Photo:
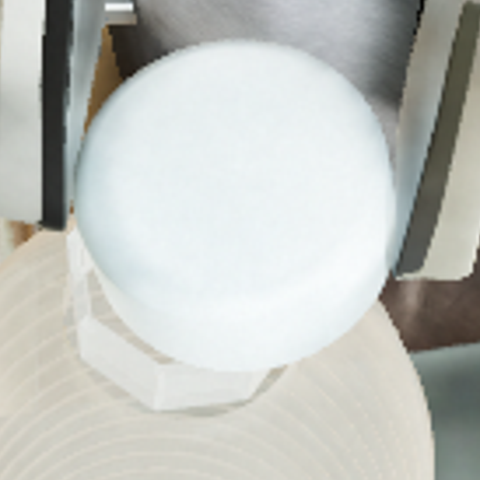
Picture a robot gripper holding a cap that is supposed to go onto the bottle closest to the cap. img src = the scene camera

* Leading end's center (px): (244, 231)
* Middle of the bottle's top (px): (186, 264)
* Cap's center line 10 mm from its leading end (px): (229, 183)
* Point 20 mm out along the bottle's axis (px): (194, 172)
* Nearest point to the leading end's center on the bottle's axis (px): (188, 243)
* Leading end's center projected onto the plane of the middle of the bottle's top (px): (240, 252)
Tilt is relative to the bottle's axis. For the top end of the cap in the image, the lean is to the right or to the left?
left
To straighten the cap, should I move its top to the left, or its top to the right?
Top to the right
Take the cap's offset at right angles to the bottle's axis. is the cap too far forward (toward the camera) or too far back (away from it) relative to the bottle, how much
too far back, 2 mm
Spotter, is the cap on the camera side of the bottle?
No
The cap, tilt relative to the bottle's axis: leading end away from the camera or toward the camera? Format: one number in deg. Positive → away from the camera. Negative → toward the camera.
0
